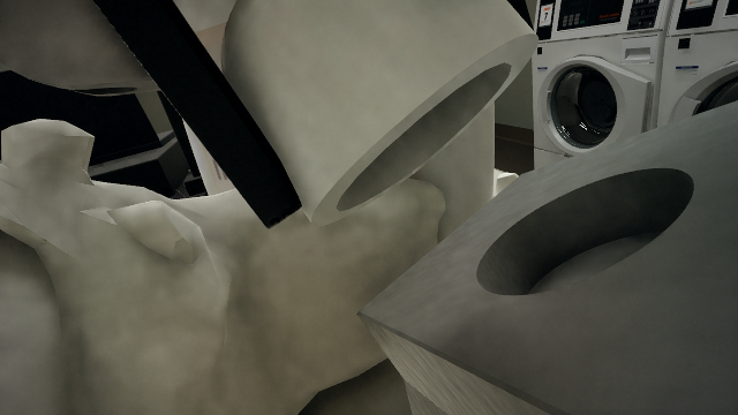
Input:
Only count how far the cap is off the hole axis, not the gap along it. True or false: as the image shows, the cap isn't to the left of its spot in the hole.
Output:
False

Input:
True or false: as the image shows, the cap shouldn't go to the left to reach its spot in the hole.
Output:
True

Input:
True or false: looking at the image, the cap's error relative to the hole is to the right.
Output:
False

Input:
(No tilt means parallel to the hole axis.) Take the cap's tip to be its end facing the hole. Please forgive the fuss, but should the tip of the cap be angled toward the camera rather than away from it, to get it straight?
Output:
No

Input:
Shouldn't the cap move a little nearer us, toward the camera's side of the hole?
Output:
No

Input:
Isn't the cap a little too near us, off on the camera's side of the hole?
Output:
Yes

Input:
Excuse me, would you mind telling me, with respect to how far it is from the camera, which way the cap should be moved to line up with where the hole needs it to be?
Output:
Farther from the camera

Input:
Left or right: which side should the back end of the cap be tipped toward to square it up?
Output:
Right

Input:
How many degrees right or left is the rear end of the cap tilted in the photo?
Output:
5° left.

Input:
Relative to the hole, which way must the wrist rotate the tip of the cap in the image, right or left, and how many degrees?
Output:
Left, 5 degrees
